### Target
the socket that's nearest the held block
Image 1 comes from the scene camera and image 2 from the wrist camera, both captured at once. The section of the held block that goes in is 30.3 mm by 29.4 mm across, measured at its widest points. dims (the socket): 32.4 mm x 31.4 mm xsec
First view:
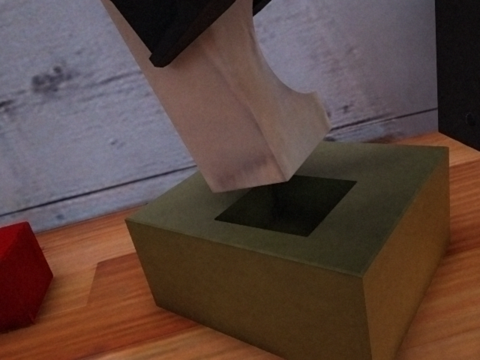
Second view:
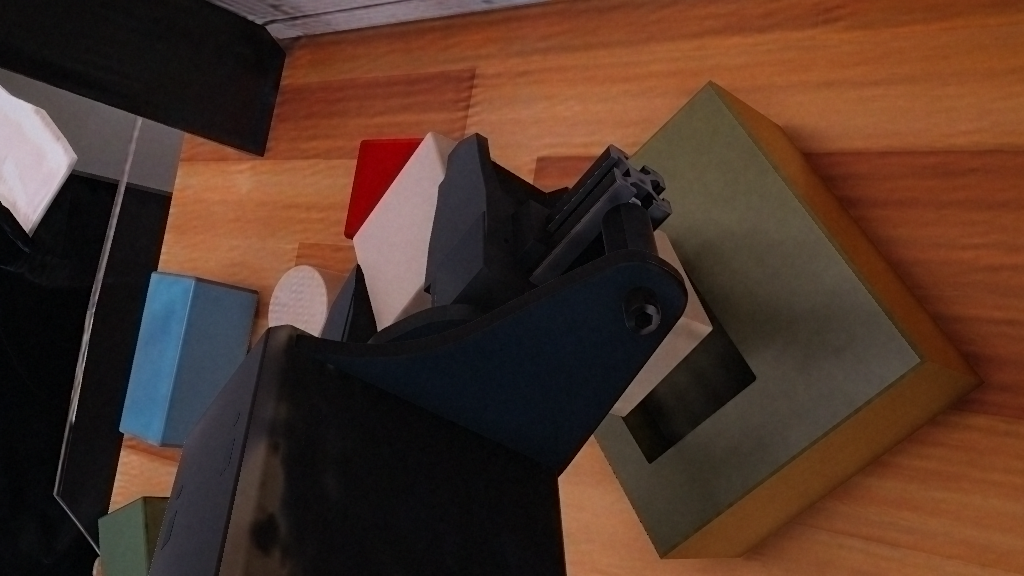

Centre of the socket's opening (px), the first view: (286, 200)
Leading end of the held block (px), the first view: (273, 161)
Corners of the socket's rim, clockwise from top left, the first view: (213, 219), (271, 172), (358, 181), (306, 238)
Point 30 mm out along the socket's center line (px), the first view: (267, 103)
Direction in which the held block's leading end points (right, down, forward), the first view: [0.47, 0.82, 0.33]
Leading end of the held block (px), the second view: (645, 325)
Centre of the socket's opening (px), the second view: (665, 366)
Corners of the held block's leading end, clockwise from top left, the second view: (666, 232), (715, 328), (623, 420), (584, 322)
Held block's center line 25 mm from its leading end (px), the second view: (556, 294)
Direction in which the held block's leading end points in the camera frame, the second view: [0.79, 0.27, 0.55]
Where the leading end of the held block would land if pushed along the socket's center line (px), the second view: (669, 332)
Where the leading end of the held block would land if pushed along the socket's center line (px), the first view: (278, 190)
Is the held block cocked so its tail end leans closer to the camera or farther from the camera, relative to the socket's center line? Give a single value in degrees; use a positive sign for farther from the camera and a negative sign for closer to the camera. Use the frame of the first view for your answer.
2
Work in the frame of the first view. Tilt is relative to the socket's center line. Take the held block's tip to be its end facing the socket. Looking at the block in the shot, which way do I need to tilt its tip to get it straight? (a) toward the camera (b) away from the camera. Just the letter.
b
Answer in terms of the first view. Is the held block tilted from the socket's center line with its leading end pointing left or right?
Right
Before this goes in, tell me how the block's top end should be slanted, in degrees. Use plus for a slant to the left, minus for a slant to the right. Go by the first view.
-16°
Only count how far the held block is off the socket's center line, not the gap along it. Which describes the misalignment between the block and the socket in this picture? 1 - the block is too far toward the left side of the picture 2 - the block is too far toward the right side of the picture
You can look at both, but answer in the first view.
1
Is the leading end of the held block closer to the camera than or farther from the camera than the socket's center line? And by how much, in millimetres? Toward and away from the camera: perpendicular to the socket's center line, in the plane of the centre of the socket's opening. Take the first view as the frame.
8 mm farther
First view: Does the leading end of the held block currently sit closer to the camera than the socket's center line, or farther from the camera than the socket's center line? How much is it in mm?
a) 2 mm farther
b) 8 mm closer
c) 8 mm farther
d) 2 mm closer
c
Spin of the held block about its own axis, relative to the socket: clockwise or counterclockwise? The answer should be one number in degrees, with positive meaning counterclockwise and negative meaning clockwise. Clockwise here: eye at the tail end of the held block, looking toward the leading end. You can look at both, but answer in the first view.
0
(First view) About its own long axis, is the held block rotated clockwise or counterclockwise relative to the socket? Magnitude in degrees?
0°
